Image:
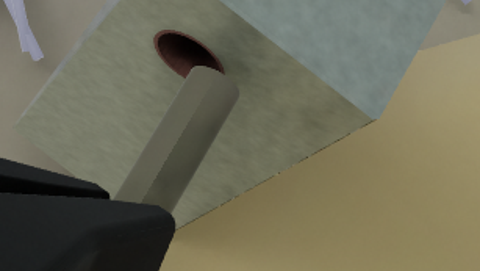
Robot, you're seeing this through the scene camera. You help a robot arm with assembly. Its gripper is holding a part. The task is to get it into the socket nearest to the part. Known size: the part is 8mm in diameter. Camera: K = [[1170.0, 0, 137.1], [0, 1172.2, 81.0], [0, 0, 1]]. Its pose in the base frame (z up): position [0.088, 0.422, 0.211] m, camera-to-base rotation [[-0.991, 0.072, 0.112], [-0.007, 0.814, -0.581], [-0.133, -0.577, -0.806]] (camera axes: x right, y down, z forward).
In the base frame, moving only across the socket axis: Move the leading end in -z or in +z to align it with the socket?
-z
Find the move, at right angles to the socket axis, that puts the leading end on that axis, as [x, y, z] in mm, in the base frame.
[5.7, -3.5, -2.2]
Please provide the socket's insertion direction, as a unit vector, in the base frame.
[-0.52, -0.86, 0.00]
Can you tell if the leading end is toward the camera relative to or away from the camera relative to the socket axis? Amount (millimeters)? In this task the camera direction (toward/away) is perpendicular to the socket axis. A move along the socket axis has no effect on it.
toward, 4.7 mm
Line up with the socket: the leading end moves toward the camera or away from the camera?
away
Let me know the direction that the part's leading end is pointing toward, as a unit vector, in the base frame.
[-0.51, -0.85, 0.12]
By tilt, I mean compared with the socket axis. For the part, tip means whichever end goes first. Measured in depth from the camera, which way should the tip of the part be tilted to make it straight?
Away from the camera
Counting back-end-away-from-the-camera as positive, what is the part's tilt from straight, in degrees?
6 degrees
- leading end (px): [216, 81]
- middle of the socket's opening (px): [188, 58]
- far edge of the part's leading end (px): [210, 89]
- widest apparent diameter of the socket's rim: 73 px
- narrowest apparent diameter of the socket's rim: 35 px
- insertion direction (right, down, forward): [0.52, -0.73, 0.44]
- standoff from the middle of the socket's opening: 3.1 mm
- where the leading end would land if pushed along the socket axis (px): [226, 65]
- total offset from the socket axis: 7.1 mm
